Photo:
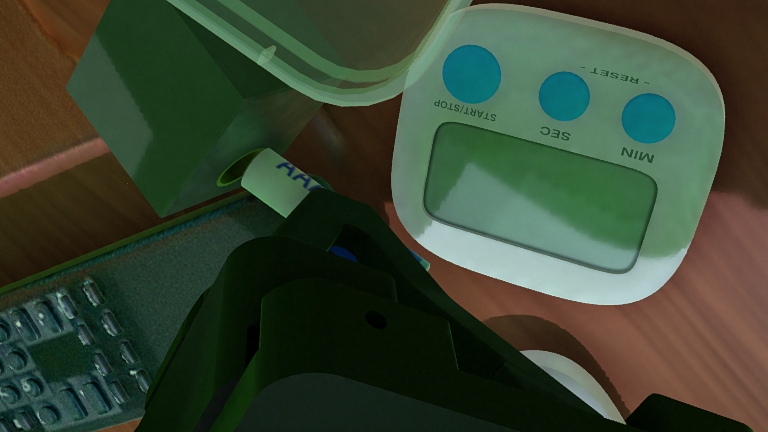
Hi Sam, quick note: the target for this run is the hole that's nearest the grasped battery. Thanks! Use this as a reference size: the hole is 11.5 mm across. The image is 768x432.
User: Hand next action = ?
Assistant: Tilt the grasped battery's rear end 16° left, pivoting on its leading end. Shift the grasped battery 2.4 mm left and 2.1 mm farther from the camera. Then push it straight in.
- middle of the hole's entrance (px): (241, 167)
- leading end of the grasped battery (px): (254, 165)
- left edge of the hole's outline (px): (220, 182)
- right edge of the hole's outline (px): (262, 151)
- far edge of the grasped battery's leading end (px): (257, 170)
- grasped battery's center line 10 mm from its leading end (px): (290, 192)
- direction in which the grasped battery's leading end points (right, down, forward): [-0.81, -0.58, 0.11]
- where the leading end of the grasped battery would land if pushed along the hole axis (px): (248, 158)
